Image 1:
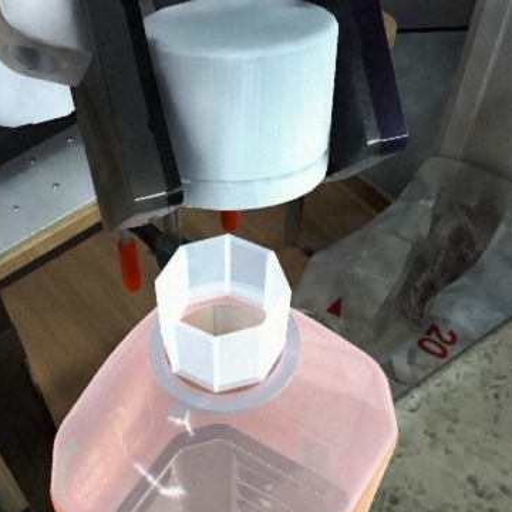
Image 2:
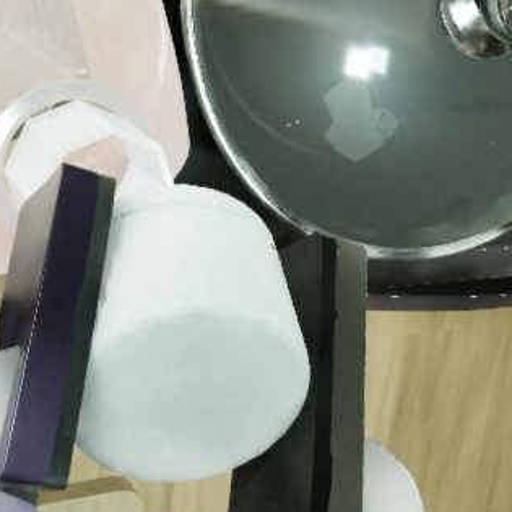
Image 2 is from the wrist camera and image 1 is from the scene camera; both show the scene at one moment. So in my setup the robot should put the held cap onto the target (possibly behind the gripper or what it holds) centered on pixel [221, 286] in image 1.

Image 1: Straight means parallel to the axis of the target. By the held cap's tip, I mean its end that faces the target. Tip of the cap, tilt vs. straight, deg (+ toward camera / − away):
21°
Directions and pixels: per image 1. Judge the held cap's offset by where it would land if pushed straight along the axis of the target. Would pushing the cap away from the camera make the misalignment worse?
Yes
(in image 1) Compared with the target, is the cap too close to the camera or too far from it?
Too far
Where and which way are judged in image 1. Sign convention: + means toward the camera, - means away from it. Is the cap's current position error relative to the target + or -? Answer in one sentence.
The error is -.
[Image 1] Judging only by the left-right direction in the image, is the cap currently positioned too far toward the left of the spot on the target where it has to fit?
No
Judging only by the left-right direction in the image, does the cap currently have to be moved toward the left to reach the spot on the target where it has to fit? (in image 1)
Yes
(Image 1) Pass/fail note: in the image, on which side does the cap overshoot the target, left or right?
Right
